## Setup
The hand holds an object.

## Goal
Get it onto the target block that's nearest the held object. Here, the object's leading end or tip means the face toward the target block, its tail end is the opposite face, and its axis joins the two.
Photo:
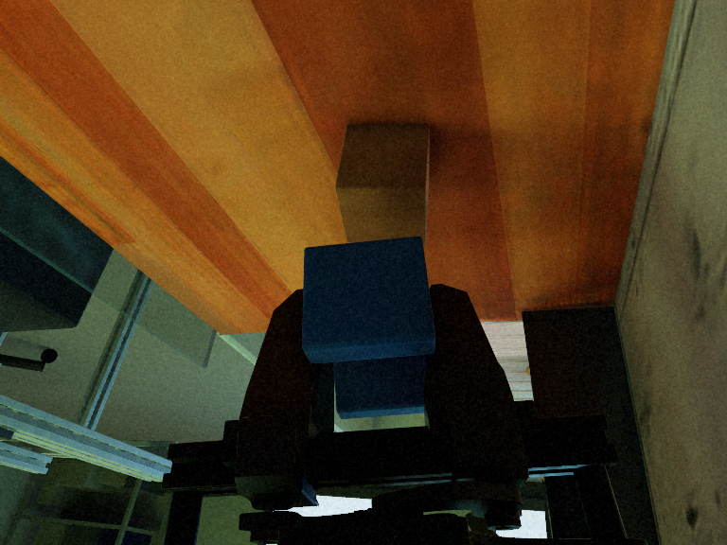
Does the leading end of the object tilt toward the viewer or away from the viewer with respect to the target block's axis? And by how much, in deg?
Toward, 1°

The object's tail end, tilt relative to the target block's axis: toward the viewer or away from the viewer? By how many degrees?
Away, 1°

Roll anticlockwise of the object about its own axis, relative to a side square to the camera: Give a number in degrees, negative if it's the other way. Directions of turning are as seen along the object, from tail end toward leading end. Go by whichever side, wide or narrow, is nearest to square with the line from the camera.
3

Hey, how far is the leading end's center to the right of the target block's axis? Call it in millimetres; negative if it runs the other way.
-0.3

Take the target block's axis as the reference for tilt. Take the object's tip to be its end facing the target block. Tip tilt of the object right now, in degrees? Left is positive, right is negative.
+9°

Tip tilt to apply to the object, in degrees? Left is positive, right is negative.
-9°
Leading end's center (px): [373, 297]
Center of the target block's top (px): [383, 217]
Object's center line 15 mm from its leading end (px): [376, 343]
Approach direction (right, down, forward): [0.11, -0.84, 0.54]
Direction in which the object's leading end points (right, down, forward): [-0.05, -0.85, 0.53]
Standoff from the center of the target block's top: 31.3 mm
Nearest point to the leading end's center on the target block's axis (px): [373, 298]
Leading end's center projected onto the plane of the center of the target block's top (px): [382, 216]
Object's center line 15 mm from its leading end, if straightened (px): [367, 342]
